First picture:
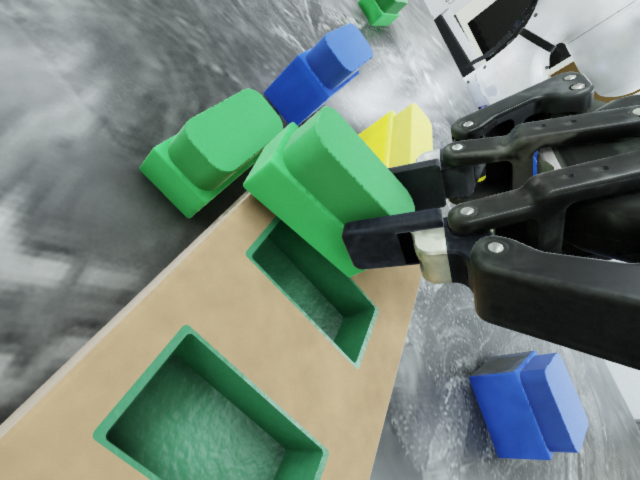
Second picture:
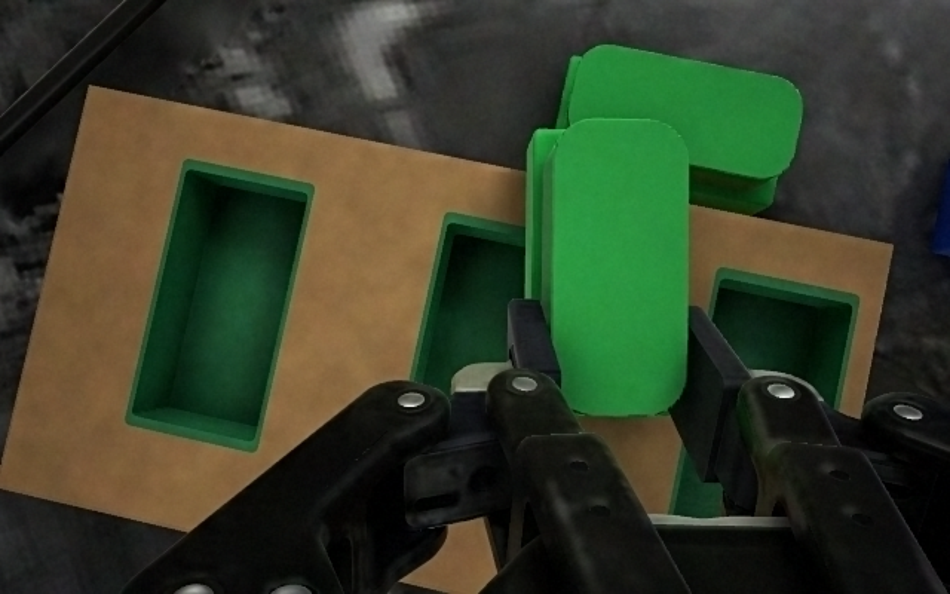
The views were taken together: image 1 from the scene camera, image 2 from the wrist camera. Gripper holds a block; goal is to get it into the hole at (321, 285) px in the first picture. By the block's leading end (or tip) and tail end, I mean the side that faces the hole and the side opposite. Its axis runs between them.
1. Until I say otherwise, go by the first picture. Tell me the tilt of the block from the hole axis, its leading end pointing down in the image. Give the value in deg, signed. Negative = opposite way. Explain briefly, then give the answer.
Leading end at (308, 212)
30 mm back along its center line: (360, 178)
If it were straight, that would be at (358, 181)
The difference has a component of 1.8 px up in the image
At about 2.54 px/mm, that's 1.8 / 2.54 = 0.7 mm
Its tail end leans asin(0.7 / 30) = 1° that way, so its leading end points down in the image
So: 1

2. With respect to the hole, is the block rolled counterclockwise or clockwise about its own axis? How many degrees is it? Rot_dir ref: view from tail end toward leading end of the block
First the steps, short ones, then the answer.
Across its leading end, its midline runs from (254, 163) to (353, 253)
Matched to the hole, that would run from (260, 156) to (351, 262)
So it's rolled about 11° counterclockwise
So: 11° counterclockwise

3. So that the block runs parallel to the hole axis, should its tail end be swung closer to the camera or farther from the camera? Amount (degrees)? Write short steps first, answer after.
Leading end at (308, 212)
30 mm back along its center line: (360, 178)
If it were straight, that would be at (358, 181)
The difference has a component of 3.0 px farther from the camera
At about 1.33 px/mm, that's 3.0 / 1.33 = 2.3 mm
Its tail end leans asin(2.3 / 30) = 4° that way, so its leading end points closer to the camera
So: 4° closer
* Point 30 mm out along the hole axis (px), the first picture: (375, 264)
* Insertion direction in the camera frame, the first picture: [-0.67, 0.36, 0.65]
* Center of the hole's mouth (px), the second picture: (484, 360)
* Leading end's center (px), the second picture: (589, 276)
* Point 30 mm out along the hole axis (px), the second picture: (479, 365)
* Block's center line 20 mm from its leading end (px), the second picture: (605, 271)
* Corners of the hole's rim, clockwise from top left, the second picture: (448, 221), (575, 247), (522, 503), (394, 474)
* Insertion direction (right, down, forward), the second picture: [0.05, 0.05, 1.00]
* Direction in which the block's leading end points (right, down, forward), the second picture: [-0.03, 0.03, 1.00]
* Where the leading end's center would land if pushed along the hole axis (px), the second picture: (587, 277)
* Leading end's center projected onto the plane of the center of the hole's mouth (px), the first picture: (302, 216)

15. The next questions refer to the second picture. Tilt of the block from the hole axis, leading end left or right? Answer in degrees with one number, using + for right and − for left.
-4

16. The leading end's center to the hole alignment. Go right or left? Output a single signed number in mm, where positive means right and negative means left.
-25.4
